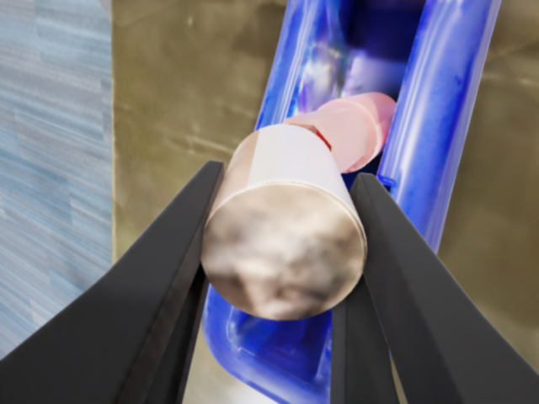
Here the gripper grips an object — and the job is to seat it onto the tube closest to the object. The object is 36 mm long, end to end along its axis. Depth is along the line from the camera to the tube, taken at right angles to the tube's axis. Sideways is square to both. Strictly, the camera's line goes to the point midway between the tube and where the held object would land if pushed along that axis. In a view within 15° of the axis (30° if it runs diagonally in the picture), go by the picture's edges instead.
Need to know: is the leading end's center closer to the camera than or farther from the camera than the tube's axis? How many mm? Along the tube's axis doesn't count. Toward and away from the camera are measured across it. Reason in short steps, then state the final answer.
Leading end at (282, 175), tube at (300, 156)
Gap along the axis ≈ 8.2 mm
Pushed straight on, it lands at (296, 168)
Its miss has a component of 8.6 px farther from the camera
Scale that way ≈ 3.4 px/mm
Offset = 8.6 / 3.4 = 2.5 mm
So: farther, 2.5 mm
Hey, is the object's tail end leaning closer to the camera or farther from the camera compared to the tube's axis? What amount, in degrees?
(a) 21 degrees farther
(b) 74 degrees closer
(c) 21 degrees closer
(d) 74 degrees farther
c
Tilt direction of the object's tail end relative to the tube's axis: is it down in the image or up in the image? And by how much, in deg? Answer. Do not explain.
down, 18 degrees
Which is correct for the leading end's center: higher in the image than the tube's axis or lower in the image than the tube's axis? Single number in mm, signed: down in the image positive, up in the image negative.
2.3
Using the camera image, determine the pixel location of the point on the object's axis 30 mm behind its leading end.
(282, 239)
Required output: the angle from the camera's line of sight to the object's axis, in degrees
21 degrees
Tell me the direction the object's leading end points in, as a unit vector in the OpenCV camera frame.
[0.03, -0.42, 0.90]
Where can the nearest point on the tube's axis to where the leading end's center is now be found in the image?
(286, 163)
